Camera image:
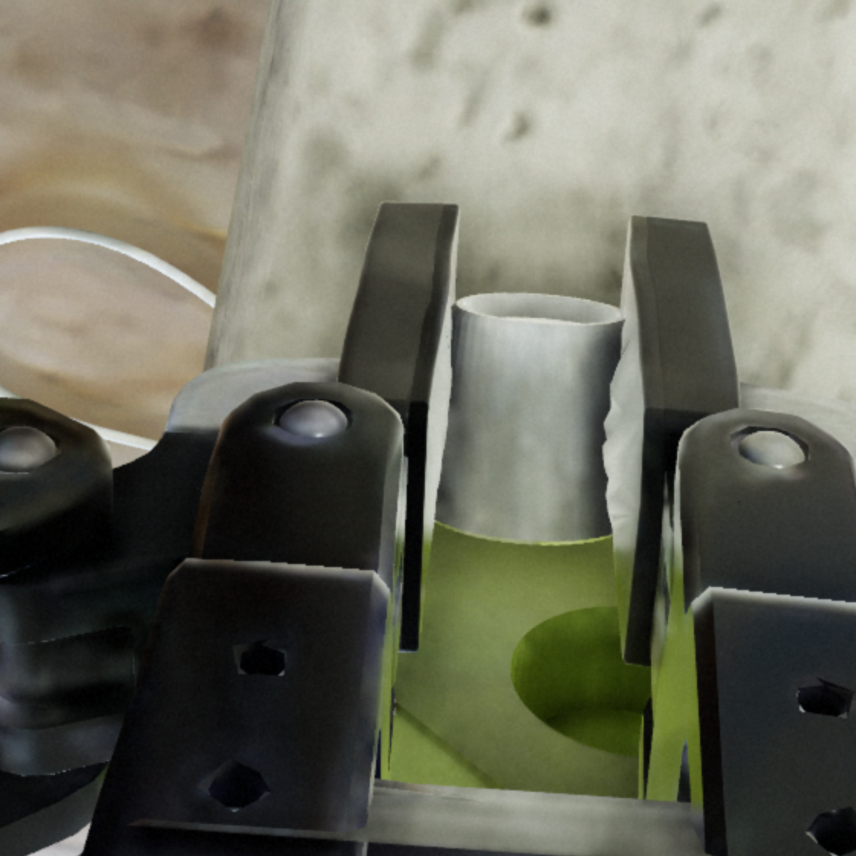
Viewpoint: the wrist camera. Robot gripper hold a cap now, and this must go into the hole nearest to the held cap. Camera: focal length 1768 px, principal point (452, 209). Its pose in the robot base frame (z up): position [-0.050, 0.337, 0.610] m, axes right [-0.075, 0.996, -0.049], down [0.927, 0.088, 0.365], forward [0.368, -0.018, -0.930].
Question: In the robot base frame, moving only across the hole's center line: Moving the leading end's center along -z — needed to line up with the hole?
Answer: No
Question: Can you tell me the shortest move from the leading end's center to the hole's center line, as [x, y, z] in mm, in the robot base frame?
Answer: [0.0, 9.7, 10.5]
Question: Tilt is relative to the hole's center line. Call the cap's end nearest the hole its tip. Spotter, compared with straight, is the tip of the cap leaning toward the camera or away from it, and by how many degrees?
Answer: Toward the camera, 14.7°
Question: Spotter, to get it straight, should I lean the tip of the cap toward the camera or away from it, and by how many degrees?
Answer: Away from the camera, 14.7°
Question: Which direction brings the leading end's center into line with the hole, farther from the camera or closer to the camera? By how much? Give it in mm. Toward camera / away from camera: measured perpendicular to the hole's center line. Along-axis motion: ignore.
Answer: 9.7 mm closer
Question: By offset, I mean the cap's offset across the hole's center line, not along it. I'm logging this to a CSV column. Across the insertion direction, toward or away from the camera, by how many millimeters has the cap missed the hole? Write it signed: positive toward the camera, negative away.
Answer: -9.7
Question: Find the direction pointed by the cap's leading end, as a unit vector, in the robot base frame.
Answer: [0.97, 0.03, 0.26]
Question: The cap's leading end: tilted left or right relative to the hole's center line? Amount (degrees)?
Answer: 2.8° right
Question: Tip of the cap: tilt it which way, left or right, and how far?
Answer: 2.8° to the left
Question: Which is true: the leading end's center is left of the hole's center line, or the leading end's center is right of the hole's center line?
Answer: Left
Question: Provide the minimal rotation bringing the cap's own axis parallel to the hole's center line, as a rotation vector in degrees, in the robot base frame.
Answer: [0, 15, -2]
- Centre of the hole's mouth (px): (634, 678)
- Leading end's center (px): (525, 515)
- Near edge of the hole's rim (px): (629, 758)
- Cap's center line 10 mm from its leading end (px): (532, 400)
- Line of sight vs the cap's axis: 73.7°
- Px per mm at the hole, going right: 12.4
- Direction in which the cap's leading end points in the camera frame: [-0.06, 0.99, 0.12]
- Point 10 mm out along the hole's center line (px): (648, 573)
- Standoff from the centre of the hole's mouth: 7.9 mm
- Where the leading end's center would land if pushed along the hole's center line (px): (517, 593)
